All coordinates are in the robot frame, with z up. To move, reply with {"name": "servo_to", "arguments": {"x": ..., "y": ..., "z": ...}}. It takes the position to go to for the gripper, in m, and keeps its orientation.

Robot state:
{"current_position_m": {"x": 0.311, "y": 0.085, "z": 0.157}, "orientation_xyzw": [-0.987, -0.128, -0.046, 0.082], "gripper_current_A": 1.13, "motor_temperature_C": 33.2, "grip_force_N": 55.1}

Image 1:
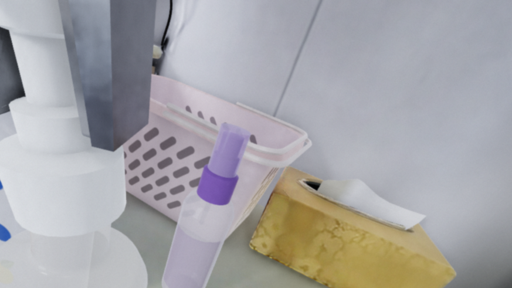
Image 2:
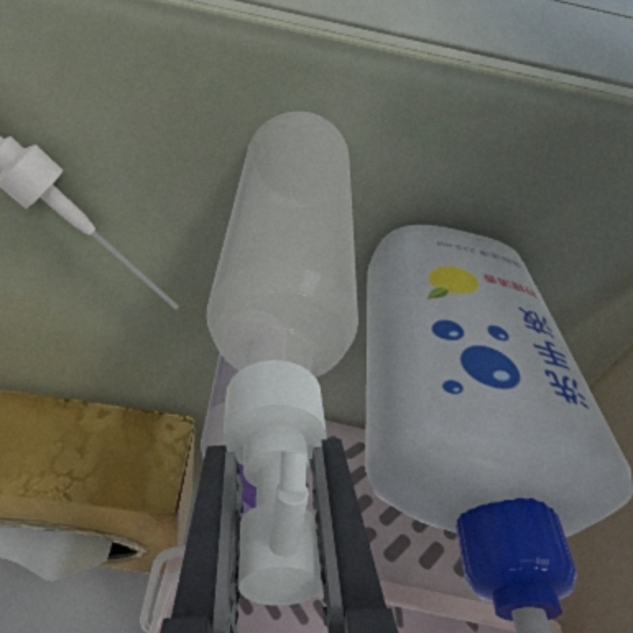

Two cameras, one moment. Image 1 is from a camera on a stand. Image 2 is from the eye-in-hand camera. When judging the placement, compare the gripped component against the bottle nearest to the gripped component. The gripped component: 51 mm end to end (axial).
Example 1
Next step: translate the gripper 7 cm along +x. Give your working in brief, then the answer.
Now at {"x": 0.311, "y": 0.085, "z": 0.157}
Move by {"x": 0.070, "y": 0.000, "z": 0.000}
x: 0.311 + 0.070 = 0.381
y: 0.085 + 0.000 = 0.085
z: 0.157 + 0.000 = 0.157
Answer: {"name": "servo_to", "arguments": {"x": 0.381, "y": 0.085, "z": 0.157}}

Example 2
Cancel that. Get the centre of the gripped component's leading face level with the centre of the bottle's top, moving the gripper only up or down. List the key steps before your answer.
Now at {"x": 0.311, "y": 0.085, "z": 0.157}
Move by {"x": 0.000, "y": 0.000, "z": -0.014}
x: 0.311 + 0.000 = 0.311
y: 0.085 + 0.000 = 0.085
z: 0.157 - 0.014 = 0.143
Answer: {"name": "servo_to", "arguments": {"x": 0.311, "y": 0.085, "z": 0.143}}
